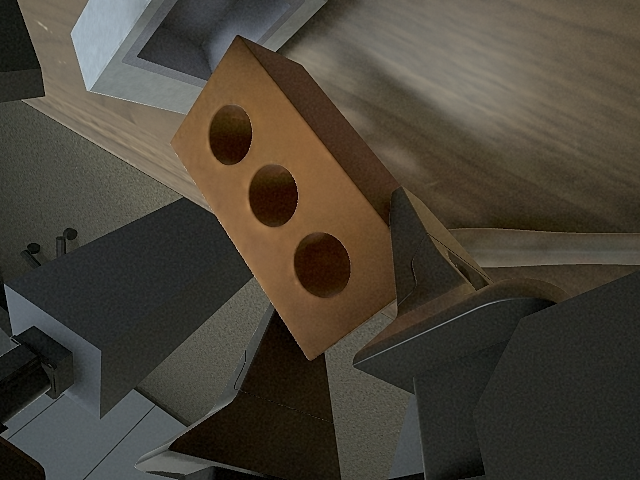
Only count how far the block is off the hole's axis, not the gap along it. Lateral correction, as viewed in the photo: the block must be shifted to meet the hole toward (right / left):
Right

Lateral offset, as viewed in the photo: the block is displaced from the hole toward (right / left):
Left

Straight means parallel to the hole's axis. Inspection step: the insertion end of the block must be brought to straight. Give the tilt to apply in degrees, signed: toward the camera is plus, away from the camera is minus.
6°

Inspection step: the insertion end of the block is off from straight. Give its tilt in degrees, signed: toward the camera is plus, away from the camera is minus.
-6°

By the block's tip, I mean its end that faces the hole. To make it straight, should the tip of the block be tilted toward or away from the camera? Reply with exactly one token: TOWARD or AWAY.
TOWARD

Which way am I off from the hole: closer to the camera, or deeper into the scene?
Deeper into the scene.

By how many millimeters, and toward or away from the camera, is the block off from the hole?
4.8 mm away from the camera.

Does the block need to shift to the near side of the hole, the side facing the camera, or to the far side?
near

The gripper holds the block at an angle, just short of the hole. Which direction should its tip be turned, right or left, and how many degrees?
Right, 14 degrees

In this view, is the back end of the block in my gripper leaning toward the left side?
No

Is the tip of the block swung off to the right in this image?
No.

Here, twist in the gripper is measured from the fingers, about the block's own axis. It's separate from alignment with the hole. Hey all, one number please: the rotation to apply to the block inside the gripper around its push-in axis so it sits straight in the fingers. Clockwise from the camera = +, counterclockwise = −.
-5°

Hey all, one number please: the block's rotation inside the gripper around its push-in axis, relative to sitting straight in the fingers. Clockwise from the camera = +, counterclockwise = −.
5°
